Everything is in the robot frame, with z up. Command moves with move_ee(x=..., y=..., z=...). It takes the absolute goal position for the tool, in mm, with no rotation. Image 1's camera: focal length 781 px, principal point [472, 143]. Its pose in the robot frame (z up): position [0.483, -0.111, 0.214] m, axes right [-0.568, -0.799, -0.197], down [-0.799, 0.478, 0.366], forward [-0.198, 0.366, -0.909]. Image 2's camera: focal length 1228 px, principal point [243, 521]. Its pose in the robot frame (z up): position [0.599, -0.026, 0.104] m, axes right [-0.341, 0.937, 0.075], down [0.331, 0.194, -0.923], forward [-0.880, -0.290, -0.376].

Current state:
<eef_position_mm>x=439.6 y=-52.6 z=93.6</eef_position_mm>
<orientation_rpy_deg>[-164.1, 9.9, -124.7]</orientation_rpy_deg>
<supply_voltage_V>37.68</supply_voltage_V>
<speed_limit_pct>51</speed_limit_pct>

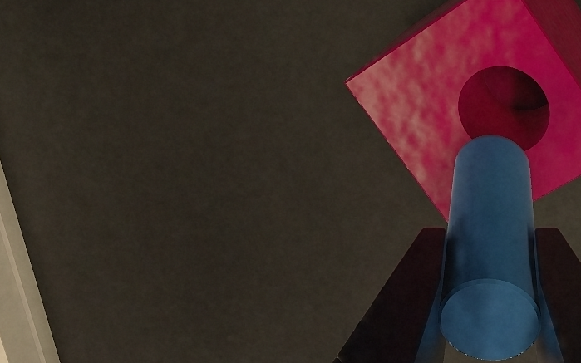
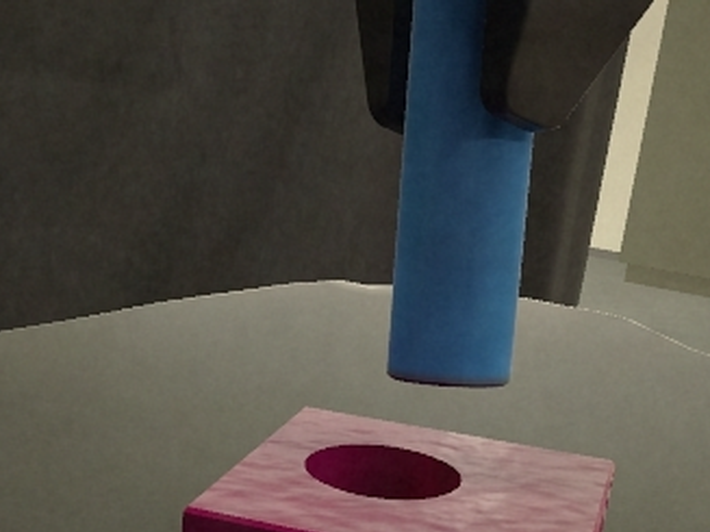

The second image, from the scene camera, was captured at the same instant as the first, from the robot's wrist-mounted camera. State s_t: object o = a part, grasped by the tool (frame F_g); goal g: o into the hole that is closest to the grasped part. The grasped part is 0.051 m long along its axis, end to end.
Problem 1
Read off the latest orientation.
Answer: [-164.1, 9.9, -124.7]

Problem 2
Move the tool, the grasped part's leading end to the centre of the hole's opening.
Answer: move_ee(x=446.7, y=-58.3, z=82.4)
